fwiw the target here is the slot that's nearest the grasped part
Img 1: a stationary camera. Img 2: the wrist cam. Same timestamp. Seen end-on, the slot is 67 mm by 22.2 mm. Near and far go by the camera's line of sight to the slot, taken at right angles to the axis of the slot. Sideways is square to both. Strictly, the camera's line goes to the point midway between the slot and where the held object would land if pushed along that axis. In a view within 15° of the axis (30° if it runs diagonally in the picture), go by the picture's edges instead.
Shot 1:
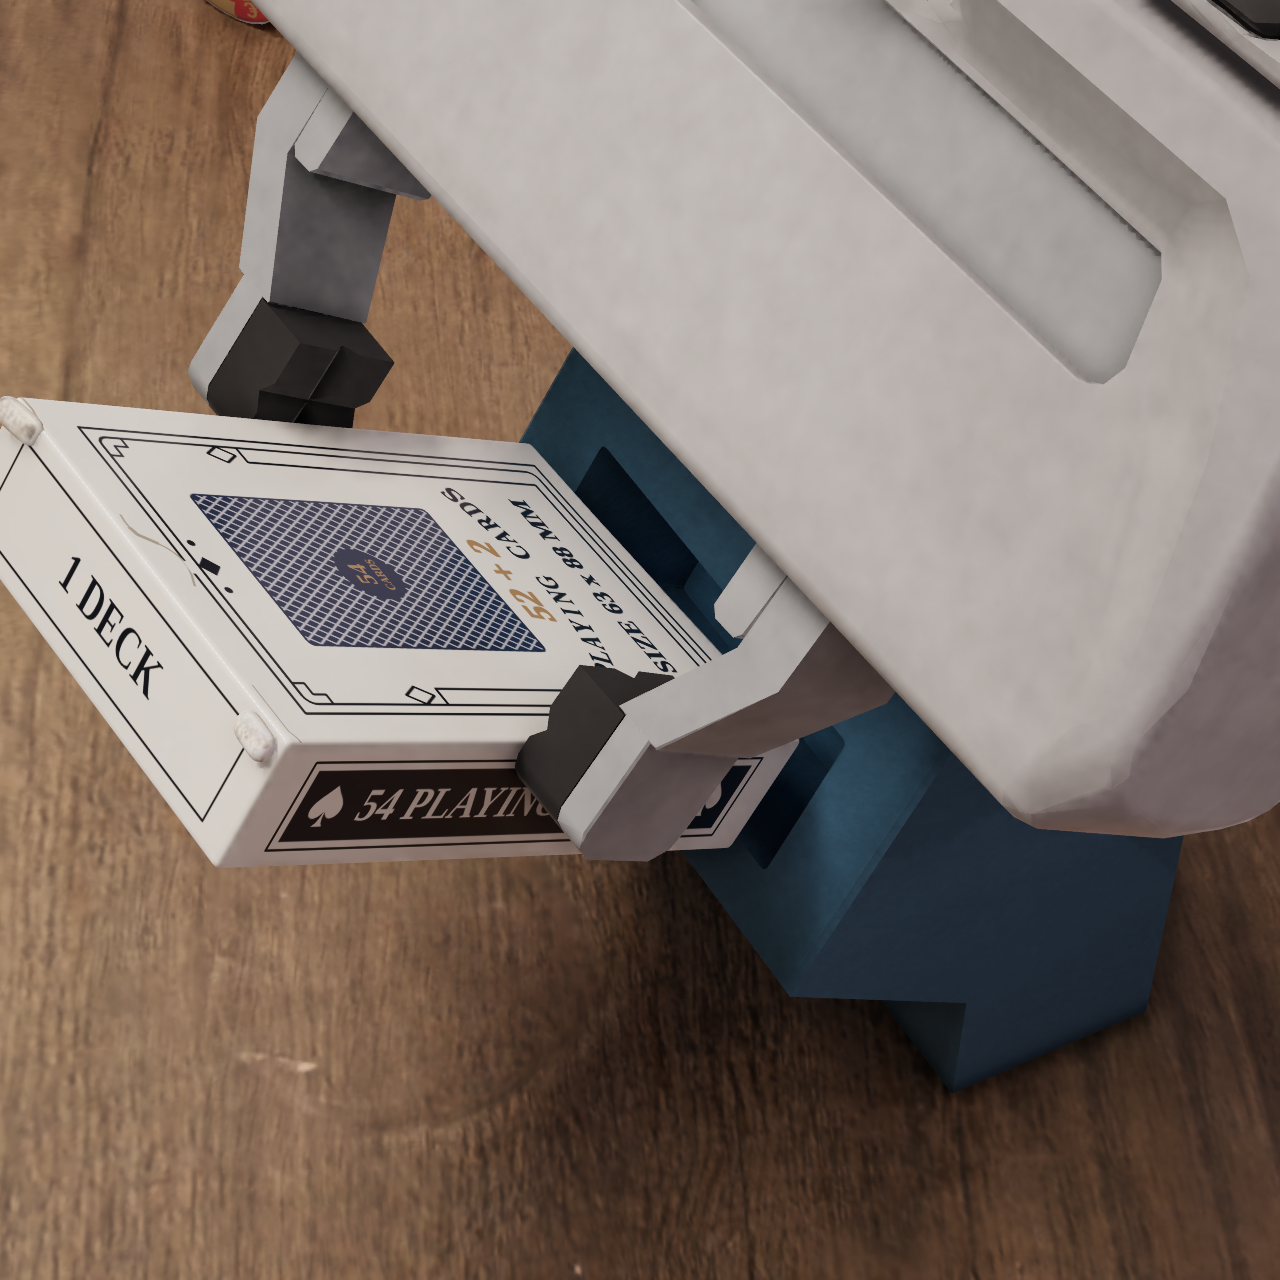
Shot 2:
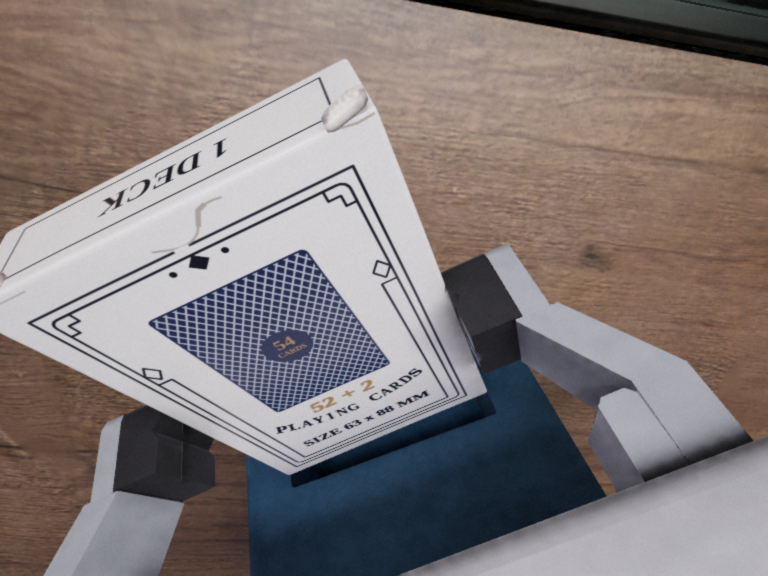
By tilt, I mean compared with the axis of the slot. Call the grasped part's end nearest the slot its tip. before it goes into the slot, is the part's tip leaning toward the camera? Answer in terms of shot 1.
no
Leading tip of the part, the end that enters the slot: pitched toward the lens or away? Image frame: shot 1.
Away
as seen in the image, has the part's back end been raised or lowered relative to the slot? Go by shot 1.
it's been lowered.
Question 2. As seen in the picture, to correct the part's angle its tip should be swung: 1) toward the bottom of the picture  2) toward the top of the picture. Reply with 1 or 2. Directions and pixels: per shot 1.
1
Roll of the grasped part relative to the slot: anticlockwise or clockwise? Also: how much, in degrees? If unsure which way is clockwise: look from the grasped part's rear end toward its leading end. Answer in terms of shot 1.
Clockwise, 1°
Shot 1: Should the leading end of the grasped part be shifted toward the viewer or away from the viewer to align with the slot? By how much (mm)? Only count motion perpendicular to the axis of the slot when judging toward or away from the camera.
Away, 0.6 mm
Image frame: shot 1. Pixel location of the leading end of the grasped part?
x=629, y=640
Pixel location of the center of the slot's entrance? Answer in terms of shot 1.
x=681, y=650
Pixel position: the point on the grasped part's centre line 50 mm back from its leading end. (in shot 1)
x=360, y=632
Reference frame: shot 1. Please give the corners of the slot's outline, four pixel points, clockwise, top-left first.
x=603, y=443, x=847, y=743, x=764, y=871, x=531, y=566
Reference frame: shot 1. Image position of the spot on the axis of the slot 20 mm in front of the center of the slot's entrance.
x=571, y=636
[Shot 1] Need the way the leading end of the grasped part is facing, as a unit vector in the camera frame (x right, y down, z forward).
[0.67, 0.02, 0.75]
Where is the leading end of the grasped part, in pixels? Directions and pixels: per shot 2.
x=378, y=406
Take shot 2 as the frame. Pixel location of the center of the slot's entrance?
x=385, y=418
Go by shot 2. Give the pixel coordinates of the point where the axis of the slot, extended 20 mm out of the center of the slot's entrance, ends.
x=370, y=389
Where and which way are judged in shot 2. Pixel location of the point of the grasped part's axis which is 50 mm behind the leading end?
x=296, y=320
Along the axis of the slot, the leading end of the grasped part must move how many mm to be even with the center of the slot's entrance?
10.2 mm
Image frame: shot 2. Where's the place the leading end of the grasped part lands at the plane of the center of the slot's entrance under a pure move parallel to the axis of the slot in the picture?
x=385, y=420
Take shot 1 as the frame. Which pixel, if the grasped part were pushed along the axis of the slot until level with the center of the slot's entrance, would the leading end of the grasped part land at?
x=684, y=647
